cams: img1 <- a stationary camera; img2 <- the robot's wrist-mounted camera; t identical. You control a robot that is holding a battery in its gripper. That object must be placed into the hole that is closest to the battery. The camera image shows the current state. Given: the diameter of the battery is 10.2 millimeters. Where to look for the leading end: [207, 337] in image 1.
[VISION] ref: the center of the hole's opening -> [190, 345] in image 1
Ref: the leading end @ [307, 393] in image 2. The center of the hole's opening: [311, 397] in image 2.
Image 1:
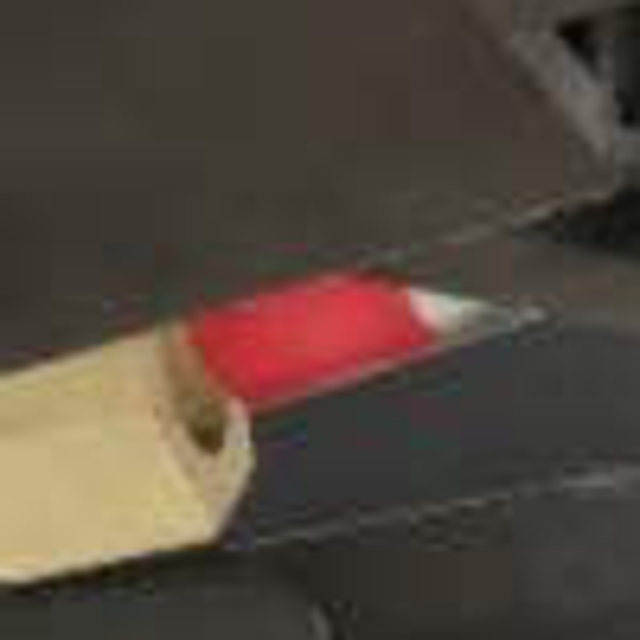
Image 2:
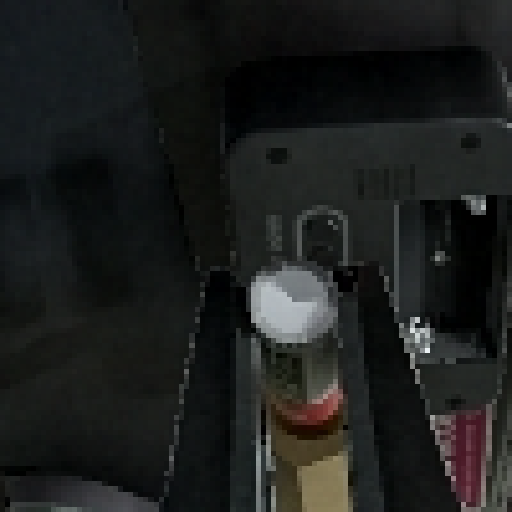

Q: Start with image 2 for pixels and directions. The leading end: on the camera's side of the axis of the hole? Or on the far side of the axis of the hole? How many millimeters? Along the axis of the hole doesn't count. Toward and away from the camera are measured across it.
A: 0.3 mm to the far side
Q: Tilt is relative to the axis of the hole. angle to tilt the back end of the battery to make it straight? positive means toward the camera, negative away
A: -14°
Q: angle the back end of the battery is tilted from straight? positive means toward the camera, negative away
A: +14°
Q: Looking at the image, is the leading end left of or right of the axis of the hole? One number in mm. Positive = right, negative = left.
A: -0.5
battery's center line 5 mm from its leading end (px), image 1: [289, 310]
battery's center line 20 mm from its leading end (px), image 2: [301, 358]
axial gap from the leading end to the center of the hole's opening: 0.8 mm
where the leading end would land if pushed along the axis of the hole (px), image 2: [307, 396]
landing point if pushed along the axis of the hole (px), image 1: [192, 340]
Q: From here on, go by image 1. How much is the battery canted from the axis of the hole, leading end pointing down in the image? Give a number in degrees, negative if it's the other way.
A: +7
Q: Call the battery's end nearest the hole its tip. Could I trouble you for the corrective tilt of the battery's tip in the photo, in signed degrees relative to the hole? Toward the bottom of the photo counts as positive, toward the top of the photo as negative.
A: -7°
